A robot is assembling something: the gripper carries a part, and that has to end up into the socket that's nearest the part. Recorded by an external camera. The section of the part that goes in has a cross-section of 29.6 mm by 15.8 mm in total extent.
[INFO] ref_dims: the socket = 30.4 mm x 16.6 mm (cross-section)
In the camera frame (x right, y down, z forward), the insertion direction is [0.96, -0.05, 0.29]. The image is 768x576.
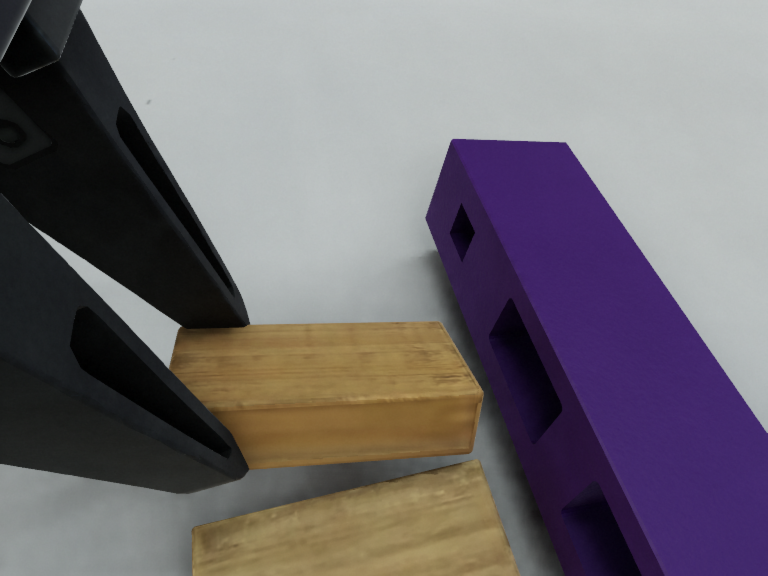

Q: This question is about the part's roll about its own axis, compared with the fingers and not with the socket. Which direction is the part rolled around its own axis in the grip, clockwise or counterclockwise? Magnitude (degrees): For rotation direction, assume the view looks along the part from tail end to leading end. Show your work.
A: Across its leading end, its midline runs from [451, 411] to [462, 351]
Square in the fingers, that would run from [447, 400] to [466, 362]
So it's rolled about 24° counterclockwise
So: Counterclockwise, 24 degrees

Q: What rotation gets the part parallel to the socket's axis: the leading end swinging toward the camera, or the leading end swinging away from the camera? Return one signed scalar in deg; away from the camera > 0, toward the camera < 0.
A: 4

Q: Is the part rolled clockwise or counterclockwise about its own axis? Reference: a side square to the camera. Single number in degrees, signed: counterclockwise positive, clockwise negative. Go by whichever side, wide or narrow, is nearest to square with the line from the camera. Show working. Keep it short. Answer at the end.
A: Across its leading end, its midline runs from [451, 411] to [462, 351]
Square to the camera, that would run from [459, 419] to [454, 346]
So it's rolled about 35° clockwise
So: -35

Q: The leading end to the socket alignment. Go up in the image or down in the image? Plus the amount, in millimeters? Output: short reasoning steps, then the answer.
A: Leading end at [456, 382], socket at [521, 369]
Gap along the axis ≈ 16.7 mm
Pushed straight in, it lands at [523, 375]
Its miss has a component of 6.7 px down in the image
Scale that way ≈ 4.42 px/mm
Offset = 6.7 / 4.42 = 1.5 mm
So: Up, 1.5 mm

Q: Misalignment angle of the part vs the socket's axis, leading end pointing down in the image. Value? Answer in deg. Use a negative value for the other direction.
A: 3

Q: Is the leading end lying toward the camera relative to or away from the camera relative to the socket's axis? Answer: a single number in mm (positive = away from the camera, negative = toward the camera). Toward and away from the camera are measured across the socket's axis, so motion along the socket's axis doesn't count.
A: -0.6

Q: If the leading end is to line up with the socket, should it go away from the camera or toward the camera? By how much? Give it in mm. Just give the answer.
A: Away, 0.6 mm

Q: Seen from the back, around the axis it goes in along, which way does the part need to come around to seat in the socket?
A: Clockwise

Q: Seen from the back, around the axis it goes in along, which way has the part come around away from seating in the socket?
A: Counterclockwise
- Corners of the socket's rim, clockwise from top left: [510, 295], [564, 409], [532, 446], [487, 337]
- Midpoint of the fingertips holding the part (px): [226, 391]
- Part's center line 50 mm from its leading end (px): [221, 392]
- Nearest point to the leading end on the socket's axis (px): [454, 375]
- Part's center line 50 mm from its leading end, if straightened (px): [221, 406]
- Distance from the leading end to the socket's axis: 1.6 mm
